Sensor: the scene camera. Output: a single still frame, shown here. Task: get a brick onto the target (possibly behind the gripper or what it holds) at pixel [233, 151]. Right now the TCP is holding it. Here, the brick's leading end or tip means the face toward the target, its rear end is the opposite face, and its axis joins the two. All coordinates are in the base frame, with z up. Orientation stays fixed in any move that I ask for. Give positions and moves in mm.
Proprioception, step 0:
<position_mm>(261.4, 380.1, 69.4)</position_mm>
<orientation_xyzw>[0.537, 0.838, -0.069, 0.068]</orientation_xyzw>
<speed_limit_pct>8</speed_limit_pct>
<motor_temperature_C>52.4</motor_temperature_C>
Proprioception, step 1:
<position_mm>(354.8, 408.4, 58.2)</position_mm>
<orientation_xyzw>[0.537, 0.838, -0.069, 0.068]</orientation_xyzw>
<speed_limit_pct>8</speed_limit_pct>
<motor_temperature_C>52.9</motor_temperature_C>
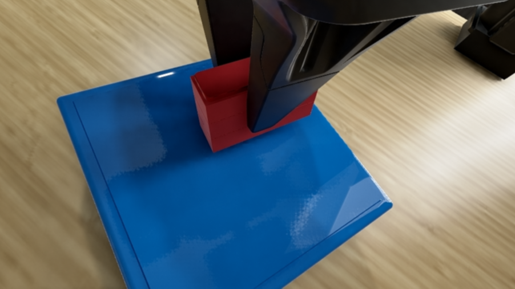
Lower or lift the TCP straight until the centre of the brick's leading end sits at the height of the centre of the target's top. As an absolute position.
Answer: (354.8, 408.4, 52.9)
